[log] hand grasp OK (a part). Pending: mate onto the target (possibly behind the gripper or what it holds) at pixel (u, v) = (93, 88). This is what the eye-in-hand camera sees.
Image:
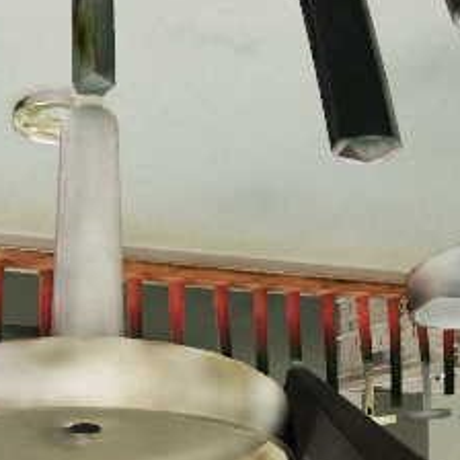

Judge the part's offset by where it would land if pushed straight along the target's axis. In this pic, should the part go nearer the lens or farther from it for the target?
Nearer
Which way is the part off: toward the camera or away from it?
Away from the camera, 9 mm.
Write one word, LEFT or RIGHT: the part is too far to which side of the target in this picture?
LEFT
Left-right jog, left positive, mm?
-1 mm
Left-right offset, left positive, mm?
1 mm
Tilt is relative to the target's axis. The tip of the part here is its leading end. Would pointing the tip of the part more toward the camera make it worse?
No
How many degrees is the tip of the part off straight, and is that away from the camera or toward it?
19°, away from the camera
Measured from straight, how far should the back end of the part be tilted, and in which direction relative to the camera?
19°, away from the camera
